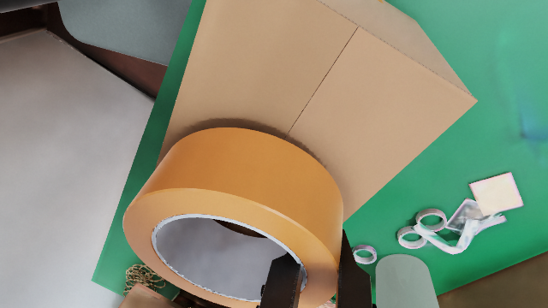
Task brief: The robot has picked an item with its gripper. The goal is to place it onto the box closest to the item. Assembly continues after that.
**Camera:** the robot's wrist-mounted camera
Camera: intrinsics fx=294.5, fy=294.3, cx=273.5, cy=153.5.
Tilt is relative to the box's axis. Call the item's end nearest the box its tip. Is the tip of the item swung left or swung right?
It's swung left.
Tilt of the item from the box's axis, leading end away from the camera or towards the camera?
towards
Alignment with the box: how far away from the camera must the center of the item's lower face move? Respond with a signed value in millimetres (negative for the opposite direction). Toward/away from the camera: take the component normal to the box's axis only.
-0.5
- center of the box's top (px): (250, 190)
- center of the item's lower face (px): (249, 201)
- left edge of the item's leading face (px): (163, 169)
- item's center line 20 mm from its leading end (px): (240, 228)
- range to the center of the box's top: 18.8 cm
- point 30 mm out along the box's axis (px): (235, 226)
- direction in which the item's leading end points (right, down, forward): [0.21, -0.65, 0.73]
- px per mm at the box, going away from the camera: 1.1
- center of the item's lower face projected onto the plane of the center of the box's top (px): (253, 191)
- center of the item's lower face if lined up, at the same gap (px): (246, 199)
